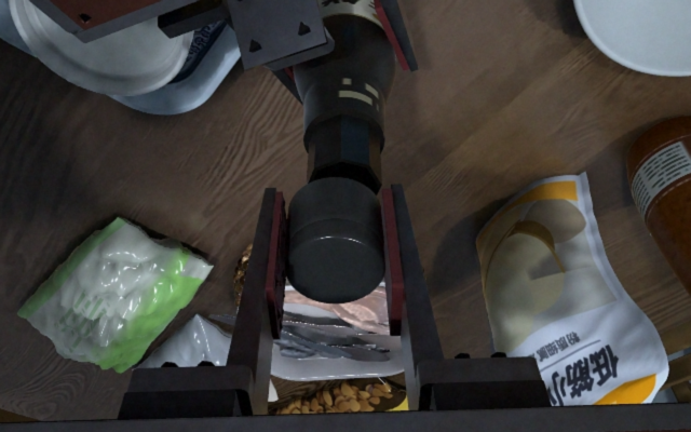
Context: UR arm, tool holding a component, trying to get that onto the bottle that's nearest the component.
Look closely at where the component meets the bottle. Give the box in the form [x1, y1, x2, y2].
[270, 130, 450, 310]
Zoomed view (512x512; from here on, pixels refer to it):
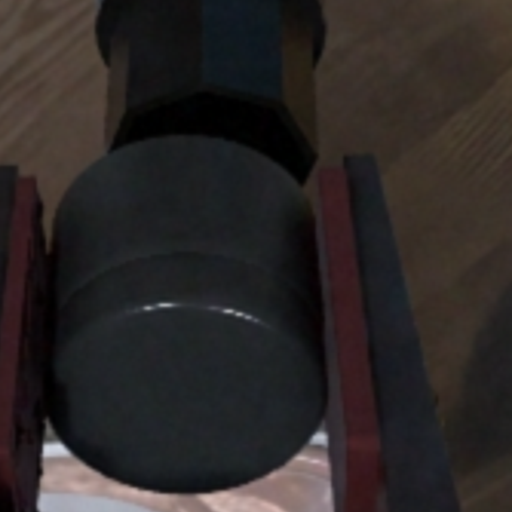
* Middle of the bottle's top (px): [209, 163]
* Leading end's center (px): [184, 242]
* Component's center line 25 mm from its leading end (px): [186, 394]
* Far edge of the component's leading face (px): [183, 339]
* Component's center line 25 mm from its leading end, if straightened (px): [180, 412]
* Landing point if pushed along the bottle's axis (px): [186, 181]

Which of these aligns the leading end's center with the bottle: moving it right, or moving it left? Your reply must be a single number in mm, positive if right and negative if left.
2.8

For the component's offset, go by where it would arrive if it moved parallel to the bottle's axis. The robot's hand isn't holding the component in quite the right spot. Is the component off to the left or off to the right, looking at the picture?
It's off to the left.

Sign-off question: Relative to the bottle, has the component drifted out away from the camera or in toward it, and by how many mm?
Out away from the camera, 3.0 mm

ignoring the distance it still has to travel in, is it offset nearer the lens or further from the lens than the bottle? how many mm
further from the lens, 3.0 mm

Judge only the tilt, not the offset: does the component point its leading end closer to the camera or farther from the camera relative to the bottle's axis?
Farther

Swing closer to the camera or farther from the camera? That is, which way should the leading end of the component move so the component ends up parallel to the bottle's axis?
Closer
